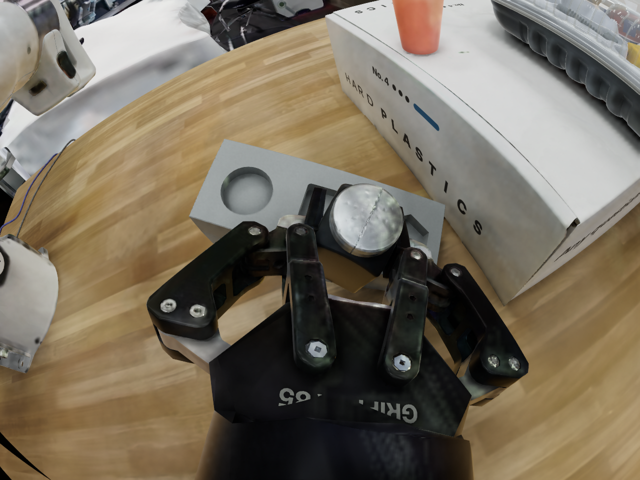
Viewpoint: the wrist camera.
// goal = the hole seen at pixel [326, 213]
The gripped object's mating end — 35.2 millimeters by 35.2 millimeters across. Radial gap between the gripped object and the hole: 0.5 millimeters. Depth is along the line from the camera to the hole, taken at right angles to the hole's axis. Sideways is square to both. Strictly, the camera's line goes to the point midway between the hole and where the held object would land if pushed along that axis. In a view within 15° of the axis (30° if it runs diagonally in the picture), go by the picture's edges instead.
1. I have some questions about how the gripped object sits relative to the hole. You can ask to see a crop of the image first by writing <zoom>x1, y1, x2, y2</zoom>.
<zoom>210, 70, 440, 300</zoom>
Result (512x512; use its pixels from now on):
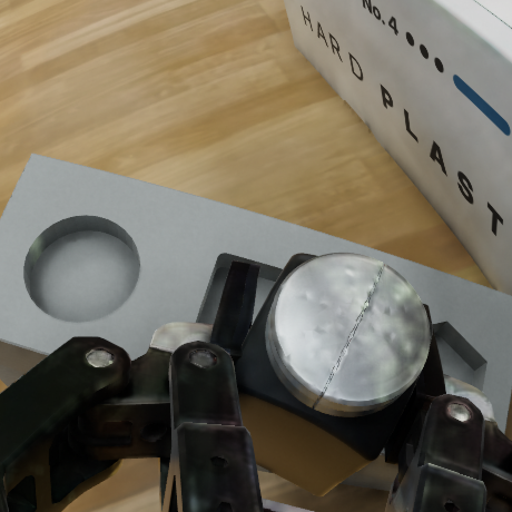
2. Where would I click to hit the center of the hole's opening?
(260, 319)
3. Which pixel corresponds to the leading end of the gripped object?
(292, 414)
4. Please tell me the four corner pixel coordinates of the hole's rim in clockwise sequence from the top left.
(219, 250), (331, 284), (303, 392), (184, 357)
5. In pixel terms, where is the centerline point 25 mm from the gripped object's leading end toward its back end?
(308, 389)
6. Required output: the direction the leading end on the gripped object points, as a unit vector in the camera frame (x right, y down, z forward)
[-0.09, 0.29, 0.95]
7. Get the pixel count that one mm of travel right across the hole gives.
3.4
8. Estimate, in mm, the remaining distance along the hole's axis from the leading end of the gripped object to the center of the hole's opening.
9.0 mm
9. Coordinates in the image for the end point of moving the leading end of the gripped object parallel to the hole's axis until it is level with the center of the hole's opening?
(287, 421)
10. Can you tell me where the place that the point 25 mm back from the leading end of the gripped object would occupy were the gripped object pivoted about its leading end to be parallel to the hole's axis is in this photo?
(309, 390)
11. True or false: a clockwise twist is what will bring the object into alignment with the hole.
False
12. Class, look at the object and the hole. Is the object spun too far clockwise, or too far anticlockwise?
clockwise
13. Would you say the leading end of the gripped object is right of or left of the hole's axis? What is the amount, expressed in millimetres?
19.8 mm right
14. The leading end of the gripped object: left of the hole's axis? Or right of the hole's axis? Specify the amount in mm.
19.8 mm right
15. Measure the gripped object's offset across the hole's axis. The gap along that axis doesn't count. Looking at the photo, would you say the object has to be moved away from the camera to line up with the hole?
Yes
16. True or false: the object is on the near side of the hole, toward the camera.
True
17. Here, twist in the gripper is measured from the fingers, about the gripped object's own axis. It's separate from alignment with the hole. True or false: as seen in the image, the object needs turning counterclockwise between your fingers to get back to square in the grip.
True
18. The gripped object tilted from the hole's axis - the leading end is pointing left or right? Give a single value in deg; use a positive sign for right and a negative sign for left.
1
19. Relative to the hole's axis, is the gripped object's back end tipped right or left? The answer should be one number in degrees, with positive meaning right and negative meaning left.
-1
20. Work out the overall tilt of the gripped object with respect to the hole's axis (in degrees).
1
